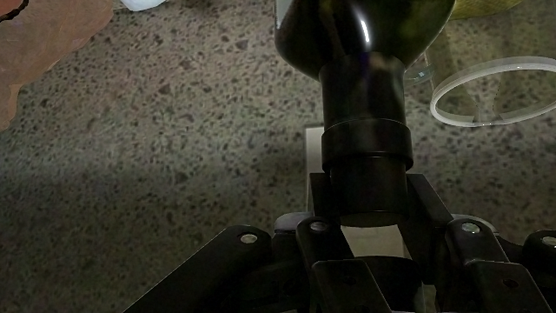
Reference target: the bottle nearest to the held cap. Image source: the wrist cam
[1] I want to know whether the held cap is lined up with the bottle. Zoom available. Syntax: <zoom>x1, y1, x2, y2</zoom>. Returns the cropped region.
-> <zoom>310, 143, 480, 313</zoom>
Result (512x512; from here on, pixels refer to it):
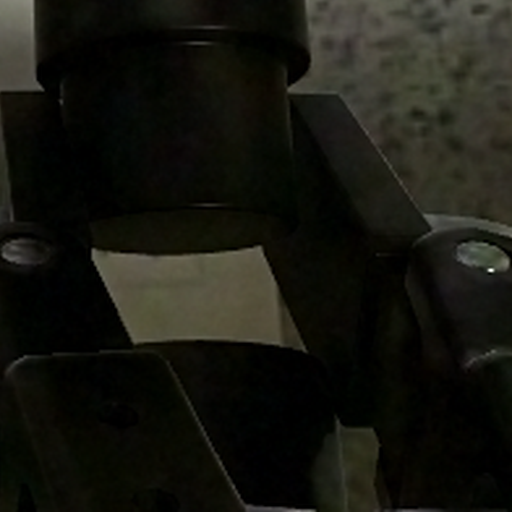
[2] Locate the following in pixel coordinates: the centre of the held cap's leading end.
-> (186, 370)
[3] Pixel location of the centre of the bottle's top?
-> (181, 234)
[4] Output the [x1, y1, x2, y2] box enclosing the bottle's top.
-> [65, 208, 300, 256]
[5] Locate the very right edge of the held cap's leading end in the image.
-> (330, 367)
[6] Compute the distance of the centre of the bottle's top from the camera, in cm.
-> 15.7 cm
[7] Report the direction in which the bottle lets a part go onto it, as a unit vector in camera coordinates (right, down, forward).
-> [0.00, -0.94, 0.34]
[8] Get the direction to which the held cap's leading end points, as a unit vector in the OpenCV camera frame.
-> [0.02, -0.90, 0.43]
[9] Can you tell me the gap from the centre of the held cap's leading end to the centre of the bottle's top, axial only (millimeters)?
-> 13.7
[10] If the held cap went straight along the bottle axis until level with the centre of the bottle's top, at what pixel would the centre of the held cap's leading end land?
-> (178, 244)
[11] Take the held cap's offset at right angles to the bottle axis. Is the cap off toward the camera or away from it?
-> away
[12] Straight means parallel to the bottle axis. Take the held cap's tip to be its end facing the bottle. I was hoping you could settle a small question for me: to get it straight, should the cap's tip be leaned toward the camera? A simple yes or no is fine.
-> Yes
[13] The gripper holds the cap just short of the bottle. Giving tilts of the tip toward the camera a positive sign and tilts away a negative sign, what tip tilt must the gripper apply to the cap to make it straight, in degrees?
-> +6°
